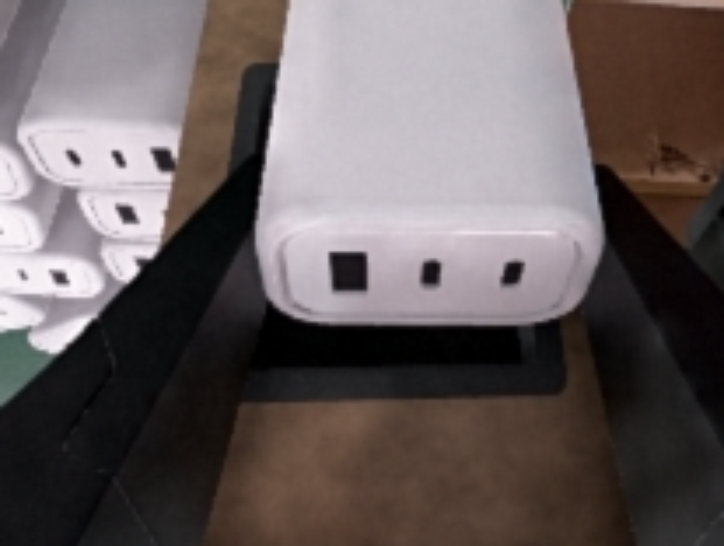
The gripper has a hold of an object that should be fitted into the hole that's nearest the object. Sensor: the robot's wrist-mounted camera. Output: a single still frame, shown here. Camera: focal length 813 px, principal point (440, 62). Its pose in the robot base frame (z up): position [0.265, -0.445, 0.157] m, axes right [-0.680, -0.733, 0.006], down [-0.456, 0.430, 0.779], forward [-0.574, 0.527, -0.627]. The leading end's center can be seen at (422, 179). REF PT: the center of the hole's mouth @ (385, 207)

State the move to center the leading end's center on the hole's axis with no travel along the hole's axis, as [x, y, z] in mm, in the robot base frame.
[4.6, 4.6, -0.5]
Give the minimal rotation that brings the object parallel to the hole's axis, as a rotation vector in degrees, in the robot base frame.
[-3, -3, 1]
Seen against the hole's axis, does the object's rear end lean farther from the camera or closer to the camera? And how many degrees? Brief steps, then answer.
If it were straight, the object would be seen about 31° from end-on
It's seen about 35° from end-on
Its rear end leans 35 - 31 = 4° farther from the camera, so its leading end points closer to the camera
So: Farther, 4°
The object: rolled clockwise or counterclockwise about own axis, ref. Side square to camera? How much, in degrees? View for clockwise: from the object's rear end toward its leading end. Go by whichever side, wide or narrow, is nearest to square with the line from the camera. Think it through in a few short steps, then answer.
Across its leading end, its midline runs from (313, 177) to (530, 180)
Square to the camera, that would run from (314, 171) to (530, 187)
So it's rolled about 4° counterclockwise
So: Counterclockwise, 4°
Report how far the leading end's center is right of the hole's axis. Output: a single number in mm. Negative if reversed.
6.5
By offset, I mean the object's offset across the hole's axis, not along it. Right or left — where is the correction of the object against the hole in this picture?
Left
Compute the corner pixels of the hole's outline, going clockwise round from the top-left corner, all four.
(263, 82), (507, 81), (537, 362), (226, 369)
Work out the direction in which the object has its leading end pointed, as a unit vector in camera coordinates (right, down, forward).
[-0.06, 0.68, 0.73]
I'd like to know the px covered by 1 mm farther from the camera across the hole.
5.1
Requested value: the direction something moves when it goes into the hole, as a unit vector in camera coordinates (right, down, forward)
[-0.04, 0.63, 0.78]
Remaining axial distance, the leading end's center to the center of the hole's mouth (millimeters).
10.4 mm
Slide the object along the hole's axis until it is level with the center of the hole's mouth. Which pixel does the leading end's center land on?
(421, 209)
